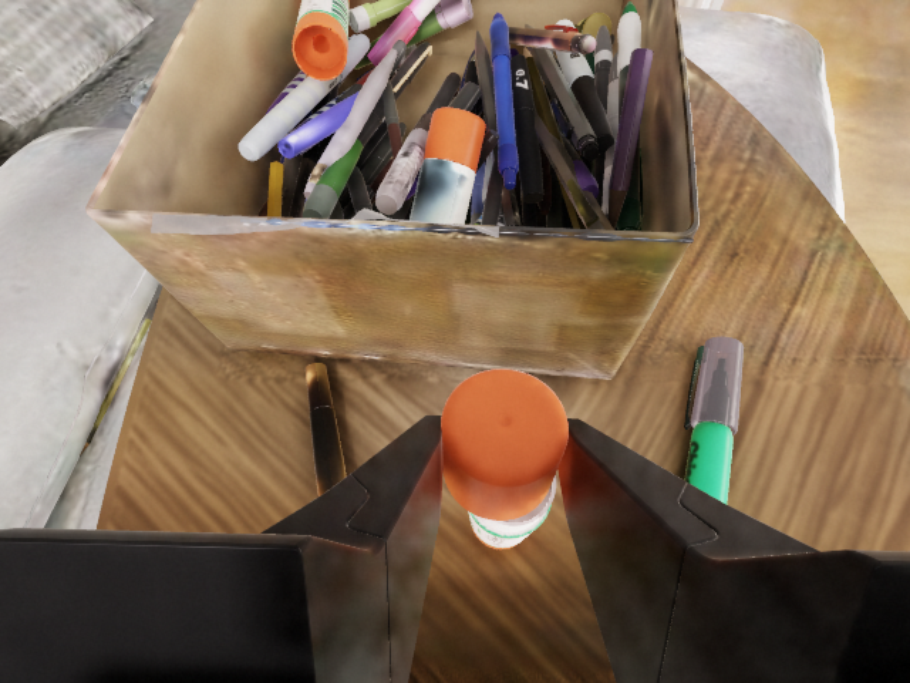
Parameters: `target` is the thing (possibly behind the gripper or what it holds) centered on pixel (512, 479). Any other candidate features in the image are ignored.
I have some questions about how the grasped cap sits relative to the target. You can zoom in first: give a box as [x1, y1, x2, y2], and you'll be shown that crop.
[350, 370, 580, 600]
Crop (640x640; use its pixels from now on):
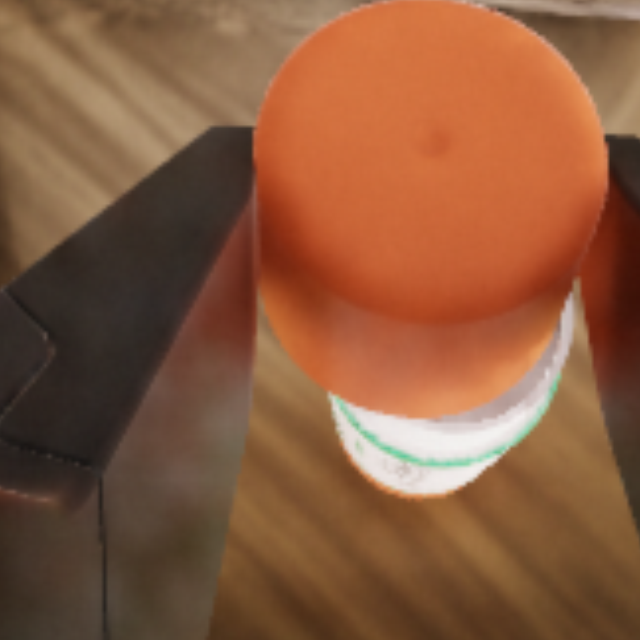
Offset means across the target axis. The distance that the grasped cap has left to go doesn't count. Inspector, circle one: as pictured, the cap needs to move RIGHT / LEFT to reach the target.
Right
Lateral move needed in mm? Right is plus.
4.2 mm
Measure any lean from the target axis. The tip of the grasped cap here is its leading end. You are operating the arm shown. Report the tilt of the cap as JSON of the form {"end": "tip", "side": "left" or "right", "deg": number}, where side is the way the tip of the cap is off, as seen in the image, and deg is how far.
{"end": "tip", "side": "left", "deg": 2}
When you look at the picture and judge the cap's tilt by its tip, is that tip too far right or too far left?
The tip is too far left.
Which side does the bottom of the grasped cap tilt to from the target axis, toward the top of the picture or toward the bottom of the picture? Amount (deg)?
Down, 11°
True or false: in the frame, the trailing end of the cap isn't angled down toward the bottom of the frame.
True
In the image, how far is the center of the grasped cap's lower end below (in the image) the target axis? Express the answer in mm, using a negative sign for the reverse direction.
-0.9
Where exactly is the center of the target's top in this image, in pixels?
(450, 304)
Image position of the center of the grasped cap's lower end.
(410, 263)
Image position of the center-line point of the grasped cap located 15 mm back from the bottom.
(423, 188)
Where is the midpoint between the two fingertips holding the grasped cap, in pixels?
(414, 194)
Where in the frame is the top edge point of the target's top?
(445, 182)
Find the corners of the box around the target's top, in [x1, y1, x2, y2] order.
[327, 183, 574, 434]
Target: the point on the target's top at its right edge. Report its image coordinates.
(574, 303)
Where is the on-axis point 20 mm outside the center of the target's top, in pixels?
(464, 261)
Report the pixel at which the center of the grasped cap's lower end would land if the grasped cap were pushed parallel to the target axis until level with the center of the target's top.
(405, 294)
